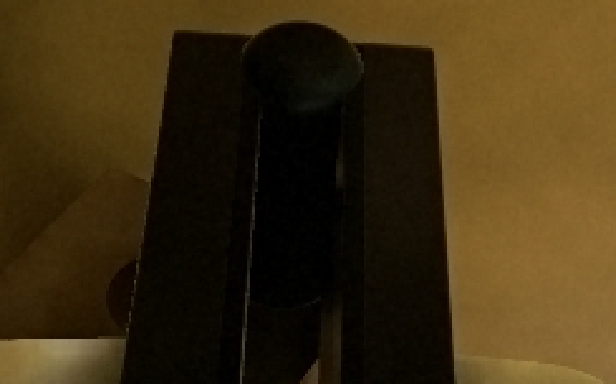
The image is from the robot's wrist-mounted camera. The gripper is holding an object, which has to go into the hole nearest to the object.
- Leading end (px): (281, 275)
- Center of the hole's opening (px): (168, 297)
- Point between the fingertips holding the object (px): (292, 140)
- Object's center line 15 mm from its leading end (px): (294, 146)
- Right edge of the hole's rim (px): (230, 299)
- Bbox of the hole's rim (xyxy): [106, 252, 229, 344]
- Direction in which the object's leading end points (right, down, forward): [-0.13, 0.75, 0.65]
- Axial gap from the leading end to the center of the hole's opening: 1.3 mm
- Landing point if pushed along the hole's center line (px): (280, 286)
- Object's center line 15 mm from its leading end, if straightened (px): (294, 140)
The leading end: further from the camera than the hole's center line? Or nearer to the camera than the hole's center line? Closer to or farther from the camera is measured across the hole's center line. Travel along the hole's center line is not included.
Further
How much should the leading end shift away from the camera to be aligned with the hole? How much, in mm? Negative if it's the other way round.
-1.5
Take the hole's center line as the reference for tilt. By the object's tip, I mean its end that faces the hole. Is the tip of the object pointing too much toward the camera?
No
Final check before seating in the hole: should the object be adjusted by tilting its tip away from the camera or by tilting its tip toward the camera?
It should be adjusted by tilting its tip 3° toward the camera.
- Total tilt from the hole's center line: 3°
